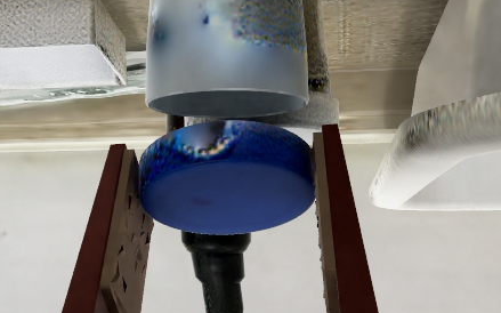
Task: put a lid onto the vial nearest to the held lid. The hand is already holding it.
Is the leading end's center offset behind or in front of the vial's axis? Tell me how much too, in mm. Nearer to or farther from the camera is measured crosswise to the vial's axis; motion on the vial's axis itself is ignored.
Behind, 7.5 mm
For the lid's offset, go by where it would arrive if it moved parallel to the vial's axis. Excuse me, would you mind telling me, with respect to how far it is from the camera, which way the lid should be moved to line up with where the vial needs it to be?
Nearer the camera
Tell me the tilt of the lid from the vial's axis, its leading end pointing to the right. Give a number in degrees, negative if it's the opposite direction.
-2
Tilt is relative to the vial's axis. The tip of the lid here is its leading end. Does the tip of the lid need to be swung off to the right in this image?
Yes.
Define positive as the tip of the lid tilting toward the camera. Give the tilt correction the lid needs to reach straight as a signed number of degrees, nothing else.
22
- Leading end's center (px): (226, 164)
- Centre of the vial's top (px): (227, 105)
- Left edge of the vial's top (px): (144, 106)
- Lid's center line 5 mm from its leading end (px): (227, 183)
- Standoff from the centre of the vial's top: 12.4 mm
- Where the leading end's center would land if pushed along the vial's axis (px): (225, 111)
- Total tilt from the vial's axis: 22 degrees
